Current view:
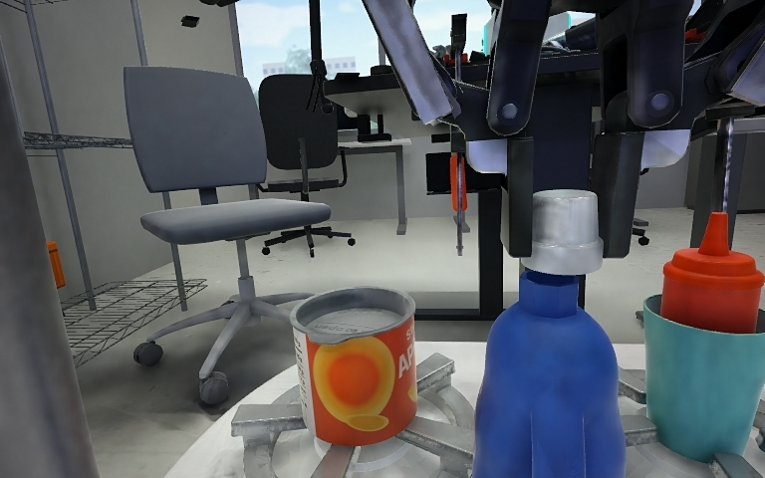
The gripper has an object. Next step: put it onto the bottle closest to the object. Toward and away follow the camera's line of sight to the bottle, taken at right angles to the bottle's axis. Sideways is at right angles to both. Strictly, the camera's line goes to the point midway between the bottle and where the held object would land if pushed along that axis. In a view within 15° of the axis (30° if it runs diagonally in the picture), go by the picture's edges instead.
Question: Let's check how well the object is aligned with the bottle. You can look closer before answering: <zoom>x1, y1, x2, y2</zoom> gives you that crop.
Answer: <zoom>480, 140, 640, 300</zoom>
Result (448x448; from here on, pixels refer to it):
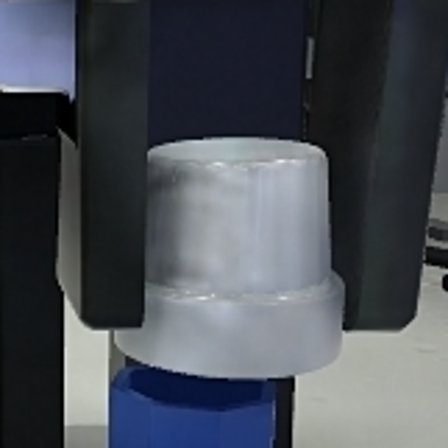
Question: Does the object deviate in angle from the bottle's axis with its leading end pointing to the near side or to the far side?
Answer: Far side
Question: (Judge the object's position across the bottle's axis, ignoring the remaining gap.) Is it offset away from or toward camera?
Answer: Toward
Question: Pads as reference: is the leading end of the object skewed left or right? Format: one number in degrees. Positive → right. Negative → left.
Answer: 1
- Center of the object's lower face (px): x=222, y=345
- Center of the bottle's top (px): x=191, y=383
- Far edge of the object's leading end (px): x=222, y=315
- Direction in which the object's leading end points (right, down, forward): [0.07, 0.96, 0.26]
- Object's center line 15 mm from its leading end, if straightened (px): x=227, y=221
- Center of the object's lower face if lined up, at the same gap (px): x=193, y=339
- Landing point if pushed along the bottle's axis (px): x=221, y=390
